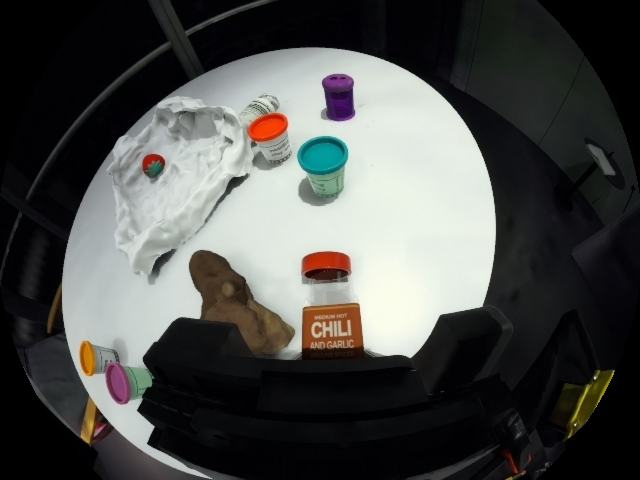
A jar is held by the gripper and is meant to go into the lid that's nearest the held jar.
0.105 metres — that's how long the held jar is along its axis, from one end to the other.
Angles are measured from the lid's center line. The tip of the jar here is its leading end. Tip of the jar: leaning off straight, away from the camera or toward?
Away
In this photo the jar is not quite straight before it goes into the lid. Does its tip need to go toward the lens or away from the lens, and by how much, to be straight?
Toward the lens, 17°
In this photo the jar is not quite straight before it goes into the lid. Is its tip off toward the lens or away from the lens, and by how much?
Away from the lens, 17°
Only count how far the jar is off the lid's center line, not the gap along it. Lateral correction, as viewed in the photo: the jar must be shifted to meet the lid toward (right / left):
Left
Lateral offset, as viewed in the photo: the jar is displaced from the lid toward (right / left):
Right
